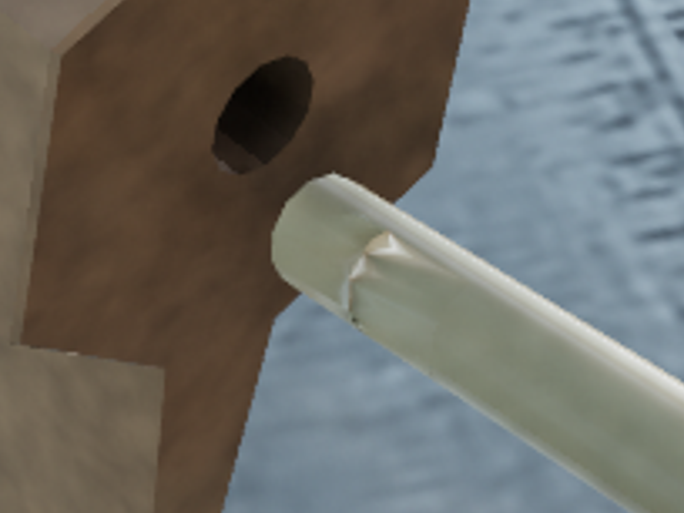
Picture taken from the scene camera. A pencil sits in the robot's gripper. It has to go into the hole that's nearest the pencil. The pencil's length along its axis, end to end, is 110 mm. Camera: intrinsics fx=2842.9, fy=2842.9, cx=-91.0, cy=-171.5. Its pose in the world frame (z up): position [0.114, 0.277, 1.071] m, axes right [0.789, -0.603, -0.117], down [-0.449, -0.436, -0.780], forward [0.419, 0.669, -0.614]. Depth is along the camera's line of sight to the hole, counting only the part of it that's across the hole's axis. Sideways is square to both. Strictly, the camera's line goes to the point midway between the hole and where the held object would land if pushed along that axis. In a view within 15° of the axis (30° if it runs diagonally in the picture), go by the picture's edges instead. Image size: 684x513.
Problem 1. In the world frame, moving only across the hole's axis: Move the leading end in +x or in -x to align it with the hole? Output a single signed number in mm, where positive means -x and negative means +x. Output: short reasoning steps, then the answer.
Move down in the image ≈ -3.7 mm, along [-0.84, 0.00, -0.54]
Move away from the camera ≈ 0.5 mm, along [0.54, 0.00, -0.84]
x: -3.7 × -0.84 + 0.5 × 0.54 = 3.4 mm
Answer: -3.4
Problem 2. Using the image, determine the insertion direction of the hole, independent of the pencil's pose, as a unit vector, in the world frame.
[0.00, 1.00, 0.00]
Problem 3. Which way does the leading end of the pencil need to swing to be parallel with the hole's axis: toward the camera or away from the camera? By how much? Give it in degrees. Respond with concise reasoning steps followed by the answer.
If it were straight, the pencil would be seen about 59° from end-on
It's seen about 49° from end-on
Its tail end leans 59 - 49 = 10° toward the camera, so its leading end points away from the camera
Answer: toward, 10°
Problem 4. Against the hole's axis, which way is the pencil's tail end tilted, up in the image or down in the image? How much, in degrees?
up, 4°
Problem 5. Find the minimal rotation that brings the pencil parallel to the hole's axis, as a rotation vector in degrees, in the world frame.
[10, 0, 3]
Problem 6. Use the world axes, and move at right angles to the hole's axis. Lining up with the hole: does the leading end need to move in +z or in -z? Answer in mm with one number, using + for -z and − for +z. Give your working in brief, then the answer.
Move down in the image ≈ -3.7 mm, along [-0.84, 0.00, -0.54]
Move away from the camera ≈ 0.5 mm, along [0.54, 0.00, -0.84]
z: -3.7 × -0.54 + 0.5 × -0.84 = 1.6 mm
Answer: -1.6
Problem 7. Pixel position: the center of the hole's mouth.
[263, 115]
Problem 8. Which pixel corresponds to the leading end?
[317, 229]
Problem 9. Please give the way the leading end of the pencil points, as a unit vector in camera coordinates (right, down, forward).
[-0.54, -0.31, 0.79]
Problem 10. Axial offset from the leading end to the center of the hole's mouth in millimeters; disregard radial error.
8.5 mm
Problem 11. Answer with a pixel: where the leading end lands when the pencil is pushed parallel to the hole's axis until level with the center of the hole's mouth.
[225, 159]
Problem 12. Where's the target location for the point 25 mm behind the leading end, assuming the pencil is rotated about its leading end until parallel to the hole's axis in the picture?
[624, 462]
